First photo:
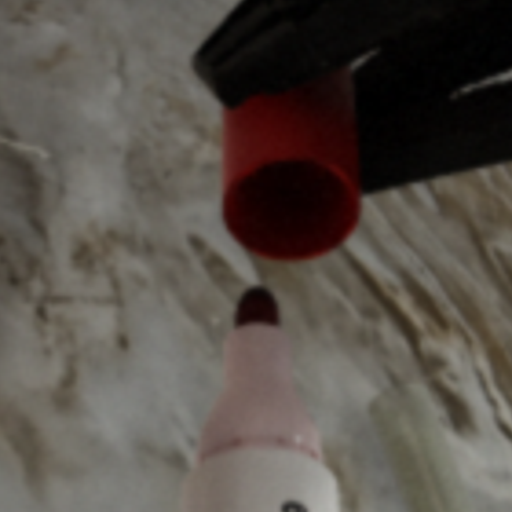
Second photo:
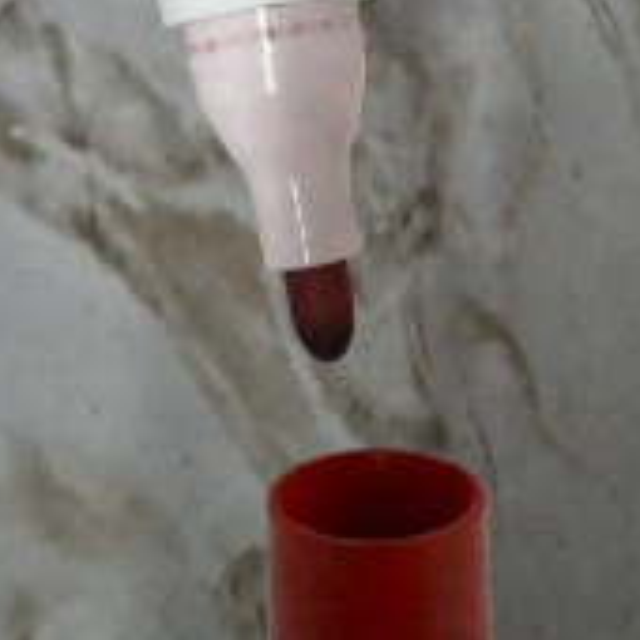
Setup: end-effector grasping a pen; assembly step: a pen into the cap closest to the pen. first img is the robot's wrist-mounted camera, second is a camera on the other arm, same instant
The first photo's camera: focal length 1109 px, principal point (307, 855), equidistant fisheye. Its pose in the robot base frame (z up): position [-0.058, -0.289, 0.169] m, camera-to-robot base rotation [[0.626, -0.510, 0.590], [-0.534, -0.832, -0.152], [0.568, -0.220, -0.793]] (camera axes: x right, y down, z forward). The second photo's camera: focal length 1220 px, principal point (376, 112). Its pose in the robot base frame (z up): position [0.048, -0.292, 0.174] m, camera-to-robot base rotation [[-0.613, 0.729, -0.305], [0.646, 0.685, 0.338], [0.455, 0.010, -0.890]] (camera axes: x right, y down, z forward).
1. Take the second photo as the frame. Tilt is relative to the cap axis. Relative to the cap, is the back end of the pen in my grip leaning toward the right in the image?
No
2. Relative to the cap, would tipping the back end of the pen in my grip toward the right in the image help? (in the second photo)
Yes
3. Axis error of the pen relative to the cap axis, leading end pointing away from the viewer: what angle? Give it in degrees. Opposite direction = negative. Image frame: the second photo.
-5
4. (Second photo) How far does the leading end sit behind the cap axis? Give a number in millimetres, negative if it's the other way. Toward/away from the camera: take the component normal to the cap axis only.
6
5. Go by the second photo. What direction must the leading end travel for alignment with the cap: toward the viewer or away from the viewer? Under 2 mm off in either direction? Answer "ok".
Toward
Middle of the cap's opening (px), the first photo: (291, 210)
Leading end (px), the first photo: (257, 288)
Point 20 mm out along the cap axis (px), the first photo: (296, 321)
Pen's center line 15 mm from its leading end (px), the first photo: (258, 395)
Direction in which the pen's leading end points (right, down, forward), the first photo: [-0.03, -0.98, 0.20]
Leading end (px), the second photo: (331, 362)
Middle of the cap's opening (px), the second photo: (376, 492)
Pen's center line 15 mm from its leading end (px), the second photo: (296, 165)
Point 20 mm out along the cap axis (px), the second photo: (372, 214)
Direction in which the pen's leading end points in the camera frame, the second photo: [0.17, 0.98, 0.05]
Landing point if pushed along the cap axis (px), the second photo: (333, 455)
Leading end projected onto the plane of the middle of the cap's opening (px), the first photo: (256, 250)
